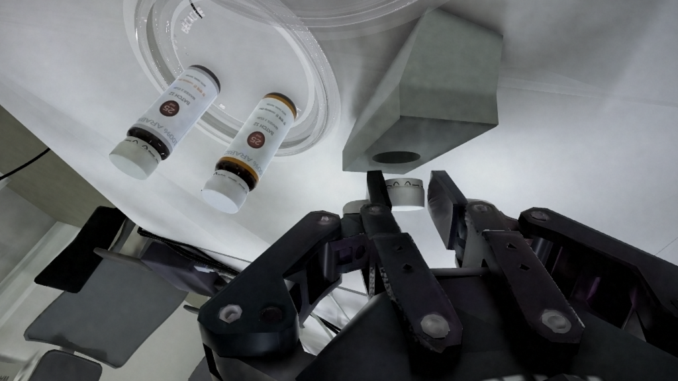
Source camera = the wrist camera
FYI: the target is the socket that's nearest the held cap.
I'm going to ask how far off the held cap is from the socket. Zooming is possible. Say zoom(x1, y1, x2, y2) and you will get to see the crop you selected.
zoom(350, 120, 460, 230)
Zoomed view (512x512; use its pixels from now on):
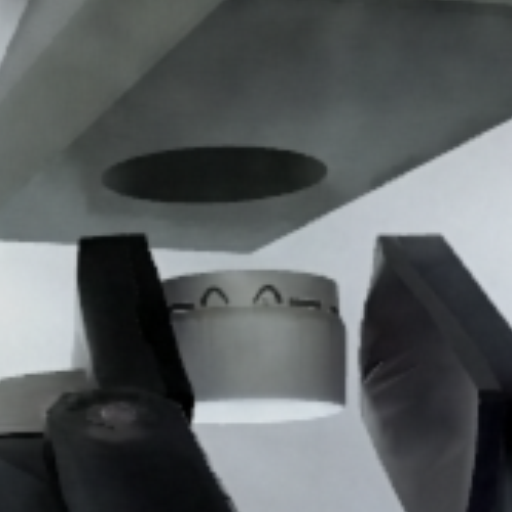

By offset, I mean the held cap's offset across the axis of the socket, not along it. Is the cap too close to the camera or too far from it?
Too far

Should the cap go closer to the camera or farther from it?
Closer

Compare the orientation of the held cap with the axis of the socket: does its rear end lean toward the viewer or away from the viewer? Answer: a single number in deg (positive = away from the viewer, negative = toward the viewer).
0

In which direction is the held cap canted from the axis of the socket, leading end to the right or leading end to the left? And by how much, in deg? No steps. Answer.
0°

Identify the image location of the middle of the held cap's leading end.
[238, 288]

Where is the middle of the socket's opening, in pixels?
[212, 176]

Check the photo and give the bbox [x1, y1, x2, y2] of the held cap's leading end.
[141, 269, 336, 305]

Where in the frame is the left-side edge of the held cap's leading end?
[141, 291]

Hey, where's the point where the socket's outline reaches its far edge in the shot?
[214, 203]

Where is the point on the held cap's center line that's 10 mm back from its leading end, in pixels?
[241, 380]

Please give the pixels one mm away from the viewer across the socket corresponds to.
2.4

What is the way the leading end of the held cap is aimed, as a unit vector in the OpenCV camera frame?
[0.00, -0.99, 0.16]

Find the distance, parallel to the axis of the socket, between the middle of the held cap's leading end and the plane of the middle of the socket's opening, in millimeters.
10.6 mm

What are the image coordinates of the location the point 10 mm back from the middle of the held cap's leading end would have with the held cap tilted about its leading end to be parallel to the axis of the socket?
[241, 380]

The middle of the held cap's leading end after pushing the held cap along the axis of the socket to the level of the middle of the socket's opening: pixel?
[236, 192]

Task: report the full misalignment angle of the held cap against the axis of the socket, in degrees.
0
